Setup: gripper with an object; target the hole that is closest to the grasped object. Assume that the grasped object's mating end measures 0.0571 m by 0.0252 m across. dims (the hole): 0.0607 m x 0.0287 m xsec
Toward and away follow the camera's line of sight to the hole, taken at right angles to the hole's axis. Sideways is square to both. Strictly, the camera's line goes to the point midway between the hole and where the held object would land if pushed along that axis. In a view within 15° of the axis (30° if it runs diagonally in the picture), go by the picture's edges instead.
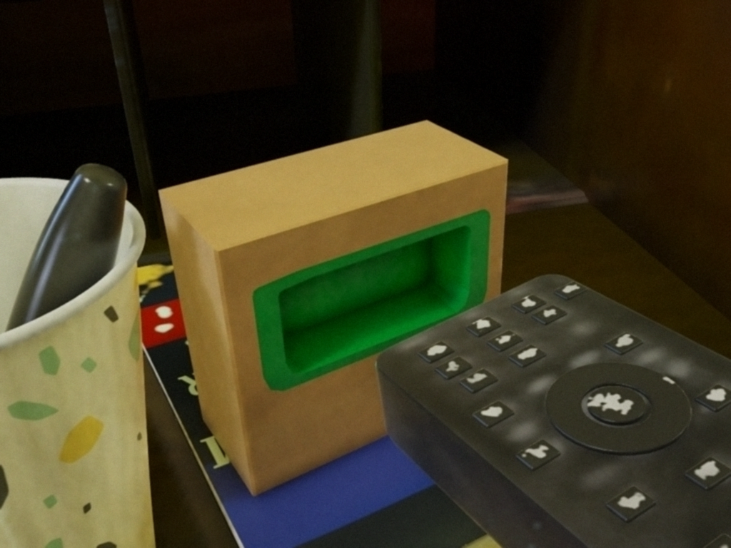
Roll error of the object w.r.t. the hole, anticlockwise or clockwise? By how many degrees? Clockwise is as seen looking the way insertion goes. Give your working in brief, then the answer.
Across its leading end, its midline runs from (378, 392) to (547, 308)
Matched to the hole, that would run from (377, 386) to (547, 314)
So it's rolled about 4° anticlockwise
Final answer: anticlockwise, 4 degrees
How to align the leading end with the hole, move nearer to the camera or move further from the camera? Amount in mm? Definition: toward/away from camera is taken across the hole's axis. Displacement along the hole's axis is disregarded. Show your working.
Leading end at (467, 348), hole at (382, 299)
Gap along the axis ≈ 30.9 mm
Pushed straight in, it lands at (399, 293)
Its miss has a component of 9.4 px further from the camera
Scale that way ≈ 2.58 px/mm
Offset = 9.4 / 2.58 = 3.6 mm
Final answer: nearer, 3.6 mm
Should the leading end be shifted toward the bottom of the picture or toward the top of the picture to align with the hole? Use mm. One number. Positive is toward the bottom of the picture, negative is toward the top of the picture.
4.3
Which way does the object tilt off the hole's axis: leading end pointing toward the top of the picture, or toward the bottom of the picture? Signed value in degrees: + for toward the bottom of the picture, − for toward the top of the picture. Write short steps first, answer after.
Leading end at (467, 348)
50 mm back along its center line: (622, 457)
If it were straight, that would be at (620, 470)
The difference has a component of 12.0 px toward the top of the picture
At about 4.99 px/mm, that's 12.0 / 4.99 = 2.4 mm
Its rear end leans asin(2.4 / 50) = 3° that way, so its leading end points toward the bottom of the picture
Final answer: 3
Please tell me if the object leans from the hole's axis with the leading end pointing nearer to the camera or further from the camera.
further
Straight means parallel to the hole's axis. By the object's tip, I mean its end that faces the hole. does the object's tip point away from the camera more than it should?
yes
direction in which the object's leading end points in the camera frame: [-0.52, -0.36, 0.78]
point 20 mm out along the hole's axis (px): (423, 334)
